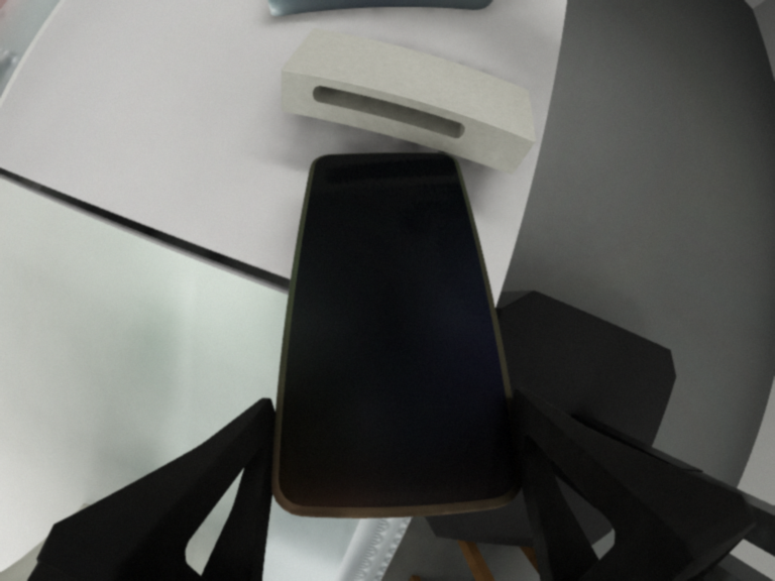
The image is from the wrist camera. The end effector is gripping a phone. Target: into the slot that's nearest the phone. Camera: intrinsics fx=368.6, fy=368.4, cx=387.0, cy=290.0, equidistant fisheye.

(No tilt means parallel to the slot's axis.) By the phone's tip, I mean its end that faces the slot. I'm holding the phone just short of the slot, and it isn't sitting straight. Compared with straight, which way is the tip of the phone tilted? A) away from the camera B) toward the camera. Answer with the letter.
A
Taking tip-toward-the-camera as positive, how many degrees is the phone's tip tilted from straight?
-11.2 degrees
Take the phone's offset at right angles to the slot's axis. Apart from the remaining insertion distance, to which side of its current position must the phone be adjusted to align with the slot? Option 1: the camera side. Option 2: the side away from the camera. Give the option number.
1
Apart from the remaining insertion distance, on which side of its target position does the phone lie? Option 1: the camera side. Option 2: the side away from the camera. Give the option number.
2
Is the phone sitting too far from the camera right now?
Yes
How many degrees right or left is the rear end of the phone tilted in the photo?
9.9° right.
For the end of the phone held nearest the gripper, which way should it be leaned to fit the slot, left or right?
left
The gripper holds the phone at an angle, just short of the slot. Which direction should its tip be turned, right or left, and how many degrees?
Right, 9.9 degrees
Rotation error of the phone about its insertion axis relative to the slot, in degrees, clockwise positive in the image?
-11.7
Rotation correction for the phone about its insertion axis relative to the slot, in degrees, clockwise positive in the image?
+11.7
